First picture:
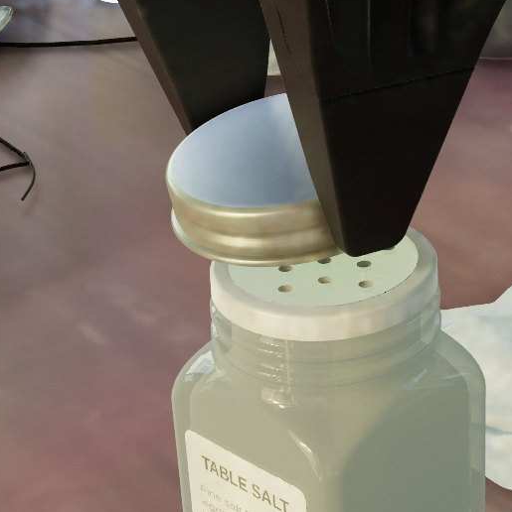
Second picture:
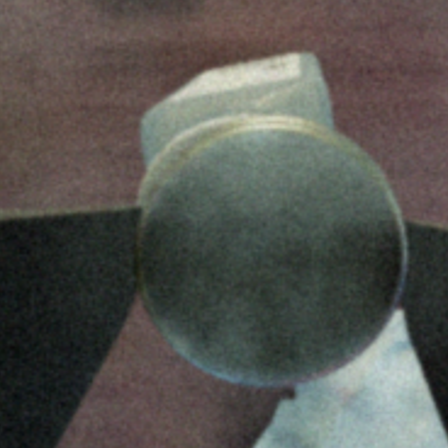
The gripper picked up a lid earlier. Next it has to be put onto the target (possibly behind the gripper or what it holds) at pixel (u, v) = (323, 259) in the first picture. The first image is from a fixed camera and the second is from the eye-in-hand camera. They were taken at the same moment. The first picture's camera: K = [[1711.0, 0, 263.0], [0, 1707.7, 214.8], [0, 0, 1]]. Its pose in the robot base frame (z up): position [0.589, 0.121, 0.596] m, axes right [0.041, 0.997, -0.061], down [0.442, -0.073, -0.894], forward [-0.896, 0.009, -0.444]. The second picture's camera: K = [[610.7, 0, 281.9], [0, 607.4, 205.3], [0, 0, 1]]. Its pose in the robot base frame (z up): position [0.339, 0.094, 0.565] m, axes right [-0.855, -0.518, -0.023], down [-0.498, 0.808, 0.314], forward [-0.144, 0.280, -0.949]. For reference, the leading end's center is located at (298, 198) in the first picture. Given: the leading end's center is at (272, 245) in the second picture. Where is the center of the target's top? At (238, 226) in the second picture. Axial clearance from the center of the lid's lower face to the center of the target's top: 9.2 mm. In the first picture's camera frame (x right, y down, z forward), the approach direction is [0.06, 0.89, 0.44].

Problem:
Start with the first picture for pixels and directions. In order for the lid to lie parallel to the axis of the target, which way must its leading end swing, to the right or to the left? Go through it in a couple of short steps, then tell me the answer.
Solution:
Leading end at (298, 198)
10 mm back along its center line: (287, 148)
If it were straight, that would be at (295, 146)
The difference has a component of 8.2 px to the left
At about 5.86 px/mm, that's 8.2 / 5.86 = 1.4 mm
Its back end leans asin(1.4 / 10) = 8° that way, so its leading end points to the right
=> Left
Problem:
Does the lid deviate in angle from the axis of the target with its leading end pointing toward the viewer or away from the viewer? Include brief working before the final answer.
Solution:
Leading end at (298, 198)
10 mm back along its center line: (287, 148)
If it were straight, that would be at (295, 146)
The difference has a component of 1.5 px toward the viewer
At about 2.4 px/mm, that's 1.5 / 2.4 = 0.6 mm
Its back end leans asin(0.6 / 10) = 3° that way, so its leading end points away from the viewer
=> Away
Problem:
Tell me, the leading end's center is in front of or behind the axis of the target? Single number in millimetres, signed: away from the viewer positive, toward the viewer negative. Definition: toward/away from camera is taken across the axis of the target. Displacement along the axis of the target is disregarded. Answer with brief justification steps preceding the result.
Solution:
The first picture: leading end at (298, 198), target at (323, 259)
The second picture: leading end at (272, 245), target at (238, 226)
Let g be the gap along the axis, d the offset away from the first picture's camera, and s the offset to the right in the first picture
s ≈ -3.8 mm
In the first picture it looks 10.8 mm out along the axis: 0.88 g + 0.47 d = 10.8
In the second picture it looks 6.5 mm across the axis (right is positive): 0.95 d - 0.32 s = 6.5
Solving: g = 9.3 mm, d = 5.6 mm
=> 5.6
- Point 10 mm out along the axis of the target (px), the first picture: (321, 207)
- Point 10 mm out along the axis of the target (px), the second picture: (232, 246)
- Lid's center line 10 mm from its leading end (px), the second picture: (271, 259)
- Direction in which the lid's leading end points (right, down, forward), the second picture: [0.00, -0.17, 0.99]
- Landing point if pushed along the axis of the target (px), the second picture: (274, 226)
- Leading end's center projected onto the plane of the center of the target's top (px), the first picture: (301, 245)
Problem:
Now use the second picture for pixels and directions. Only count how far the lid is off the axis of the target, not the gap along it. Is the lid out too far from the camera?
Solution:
No
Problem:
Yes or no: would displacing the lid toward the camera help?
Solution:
No
